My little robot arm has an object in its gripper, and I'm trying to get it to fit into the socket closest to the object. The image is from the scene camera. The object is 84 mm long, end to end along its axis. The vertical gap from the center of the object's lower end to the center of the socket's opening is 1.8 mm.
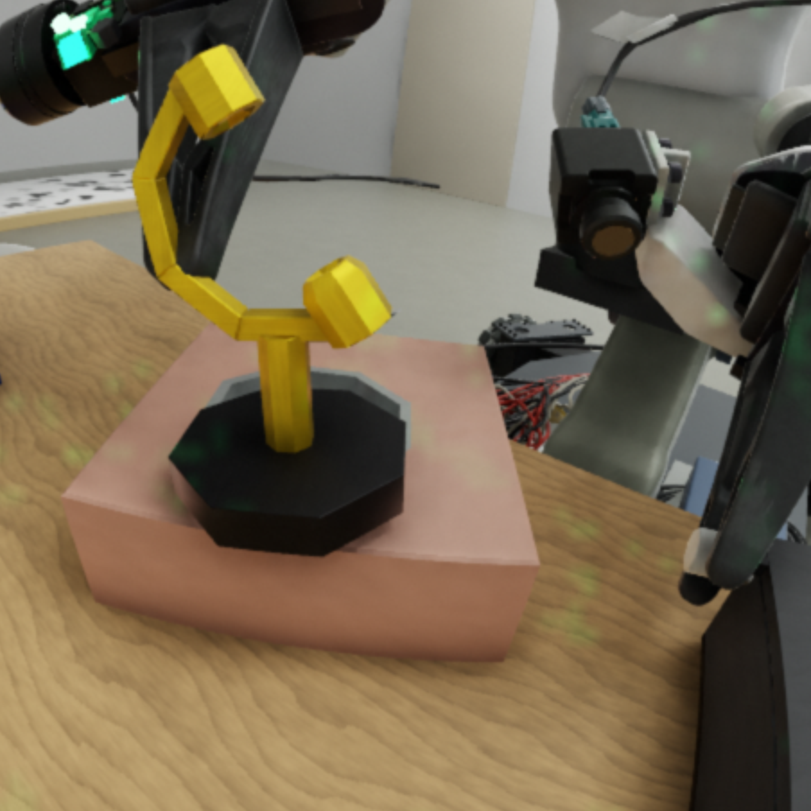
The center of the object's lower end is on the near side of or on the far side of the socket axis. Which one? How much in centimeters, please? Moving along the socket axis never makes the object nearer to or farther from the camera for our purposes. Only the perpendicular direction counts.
Near side, 3.05 cm
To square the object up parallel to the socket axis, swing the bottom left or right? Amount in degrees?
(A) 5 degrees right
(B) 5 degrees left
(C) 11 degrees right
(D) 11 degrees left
B
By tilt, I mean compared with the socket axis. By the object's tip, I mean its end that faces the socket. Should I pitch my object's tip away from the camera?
Yes.
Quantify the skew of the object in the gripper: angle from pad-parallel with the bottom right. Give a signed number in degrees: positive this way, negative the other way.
-12
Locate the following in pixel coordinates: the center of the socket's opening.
x=308, y=412
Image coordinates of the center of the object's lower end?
x=293, y=479
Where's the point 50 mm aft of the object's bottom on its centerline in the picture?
x=279, y=240
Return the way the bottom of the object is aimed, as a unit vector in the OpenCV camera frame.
[-0.04, 0.94, 0.34]
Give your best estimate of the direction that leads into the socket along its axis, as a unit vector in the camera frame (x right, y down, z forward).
[-0.12, 0.93, 0.34]
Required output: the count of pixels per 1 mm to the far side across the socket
2.0
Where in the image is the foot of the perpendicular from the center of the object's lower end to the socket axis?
x=308, y=406
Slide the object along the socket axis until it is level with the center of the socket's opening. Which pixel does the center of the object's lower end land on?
x=293, y=486
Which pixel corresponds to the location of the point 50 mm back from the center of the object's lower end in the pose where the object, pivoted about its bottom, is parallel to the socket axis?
x=301, y=242
